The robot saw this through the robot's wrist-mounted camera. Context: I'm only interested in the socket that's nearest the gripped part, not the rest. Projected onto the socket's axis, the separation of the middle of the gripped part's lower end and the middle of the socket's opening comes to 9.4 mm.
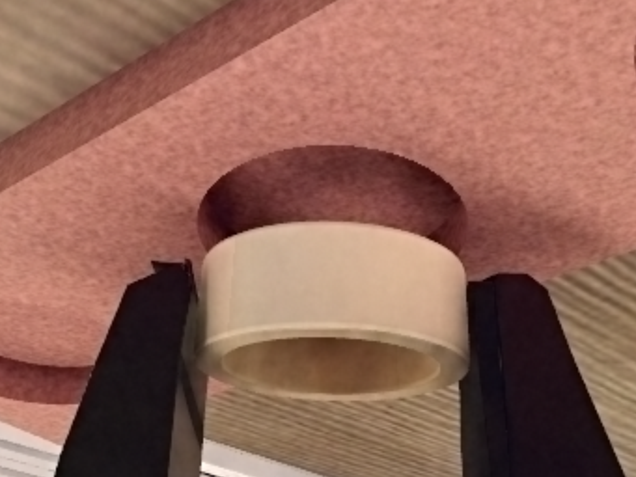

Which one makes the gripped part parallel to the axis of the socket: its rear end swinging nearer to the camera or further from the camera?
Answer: Nearer

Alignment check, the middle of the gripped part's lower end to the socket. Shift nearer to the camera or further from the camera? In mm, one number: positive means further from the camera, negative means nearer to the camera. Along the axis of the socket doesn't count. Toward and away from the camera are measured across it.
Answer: 2.8
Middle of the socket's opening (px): x=332, y=232
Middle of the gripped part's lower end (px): x=333, y=271
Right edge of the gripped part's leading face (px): x=465, y=275
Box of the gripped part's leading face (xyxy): [203, 219, 464, 312]
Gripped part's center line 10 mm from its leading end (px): x=331, y=335
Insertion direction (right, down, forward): [0.01, -0.75, 0.66]
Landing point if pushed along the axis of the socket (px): x=333, y=222
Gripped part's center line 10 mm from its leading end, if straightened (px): x=333, y=330
